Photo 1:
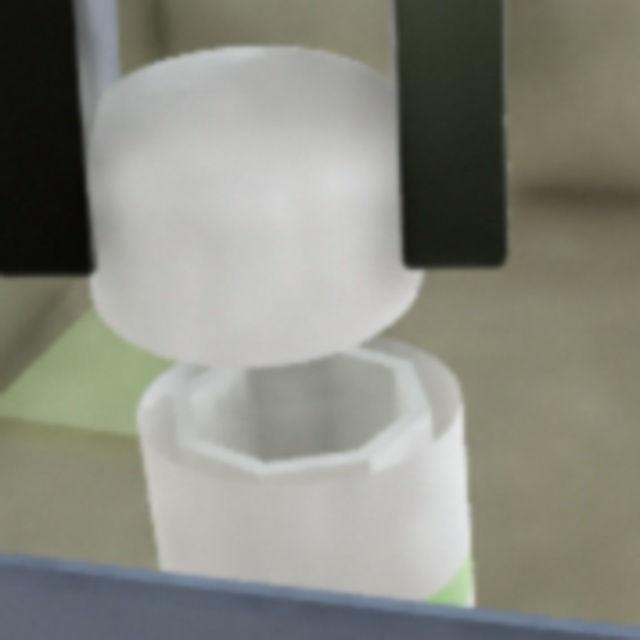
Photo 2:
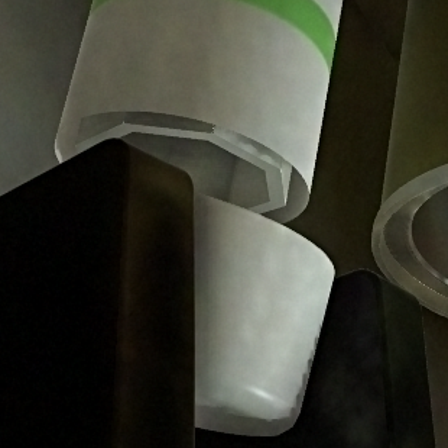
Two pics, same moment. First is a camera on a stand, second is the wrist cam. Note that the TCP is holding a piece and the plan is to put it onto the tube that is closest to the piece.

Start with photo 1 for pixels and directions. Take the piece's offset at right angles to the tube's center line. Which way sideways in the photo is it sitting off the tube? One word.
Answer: left

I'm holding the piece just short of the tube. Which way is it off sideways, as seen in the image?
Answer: Left.

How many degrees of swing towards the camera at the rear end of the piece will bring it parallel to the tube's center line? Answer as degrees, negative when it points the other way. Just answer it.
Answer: -8

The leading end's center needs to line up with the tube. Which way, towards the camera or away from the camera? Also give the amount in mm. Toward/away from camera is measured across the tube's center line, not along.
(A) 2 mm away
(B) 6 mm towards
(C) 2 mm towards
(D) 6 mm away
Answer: B

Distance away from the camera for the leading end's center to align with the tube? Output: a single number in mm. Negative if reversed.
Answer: -6

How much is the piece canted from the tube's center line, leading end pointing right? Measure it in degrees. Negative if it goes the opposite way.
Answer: -1
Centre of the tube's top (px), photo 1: (297, 401)
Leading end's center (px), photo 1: (255, 275)
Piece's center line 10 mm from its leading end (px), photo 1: (245, 159)
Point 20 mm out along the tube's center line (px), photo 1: (274, 148)
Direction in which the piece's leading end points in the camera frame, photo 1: [0.10, 0.84, 0.54]
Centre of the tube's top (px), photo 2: (181, 176)
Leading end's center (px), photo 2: (193, 234)
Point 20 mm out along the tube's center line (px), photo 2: (137, 393)
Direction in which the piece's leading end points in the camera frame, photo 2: [0.25, -0.92, 0.30]
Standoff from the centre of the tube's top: 8 mm
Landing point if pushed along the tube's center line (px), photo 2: (210, 151)
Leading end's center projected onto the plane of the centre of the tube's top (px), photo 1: (264, 364)

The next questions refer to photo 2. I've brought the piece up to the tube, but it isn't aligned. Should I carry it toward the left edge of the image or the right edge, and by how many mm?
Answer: The left edge, 2 mm

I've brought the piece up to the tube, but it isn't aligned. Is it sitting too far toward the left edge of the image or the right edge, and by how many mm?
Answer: The right edge, 2 mm

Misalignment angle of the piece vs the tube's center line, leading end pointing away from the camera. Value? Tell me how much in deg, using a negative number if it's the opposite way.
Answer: -7

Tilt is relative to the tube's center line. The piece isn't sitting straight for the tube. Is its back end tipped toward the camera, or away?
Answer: Away
